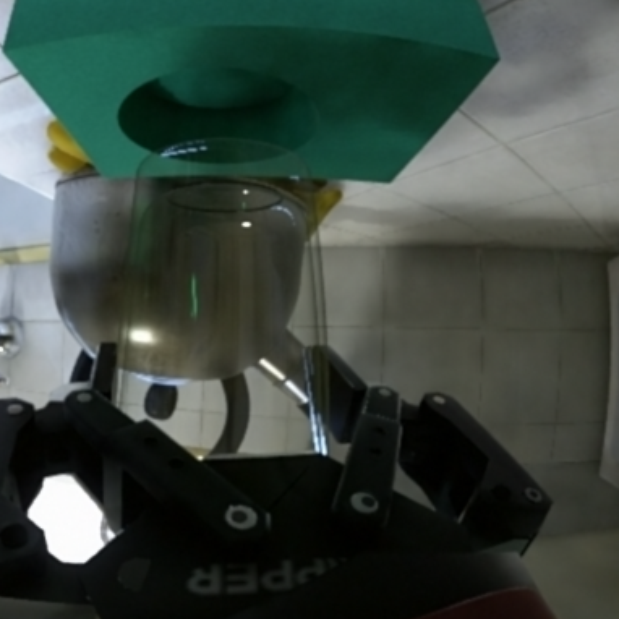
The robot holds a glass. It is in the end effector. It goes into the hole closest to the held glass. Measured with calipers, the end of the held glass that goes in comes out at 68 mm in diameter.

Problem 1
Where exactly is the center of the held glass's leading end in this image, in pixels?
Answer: [223, 166]
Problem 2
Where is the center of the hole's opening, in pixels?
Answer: [218, 124]
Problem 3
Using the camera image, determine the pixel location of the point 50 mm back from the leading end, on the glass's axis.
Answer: [223, 301]
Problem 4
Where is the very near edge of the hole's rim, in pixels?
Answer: [216, 67]
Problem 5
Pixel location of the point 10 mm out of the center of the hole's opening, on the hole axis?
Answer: [218, 149]
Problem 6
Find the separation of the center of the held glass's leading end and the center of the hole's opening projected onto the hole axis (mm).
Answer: 11.7 mm
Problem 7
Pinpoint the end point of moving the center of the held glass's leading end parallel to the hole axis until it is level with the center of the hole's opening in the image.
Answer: [222, 138]
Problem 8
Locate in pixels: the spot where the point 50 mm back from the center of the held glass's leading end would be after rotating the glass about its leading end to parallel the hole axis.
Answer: [221, 301]
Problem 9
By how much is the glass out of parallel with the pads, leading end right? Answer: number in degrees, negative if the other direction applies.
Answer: 0
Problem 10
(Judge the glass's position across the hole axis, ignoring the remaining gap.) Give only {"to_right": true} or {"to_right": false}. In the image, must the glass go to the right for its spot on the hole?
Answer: {"to_right": false}
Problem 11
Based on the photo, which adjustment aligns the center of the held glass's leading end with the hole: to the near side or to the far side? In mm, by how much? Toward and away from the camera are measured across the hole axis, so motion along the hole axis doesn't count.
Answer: near side, 10.8 mm
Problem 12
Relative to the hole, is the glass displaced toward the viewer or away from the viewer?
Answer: Away from the viewer
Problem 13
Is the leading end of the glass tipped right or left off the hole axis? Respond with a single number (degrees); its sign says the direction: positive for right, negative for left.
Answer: -1
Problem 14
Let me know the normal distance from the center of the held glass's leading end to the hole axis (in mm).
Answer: 10.9 mm
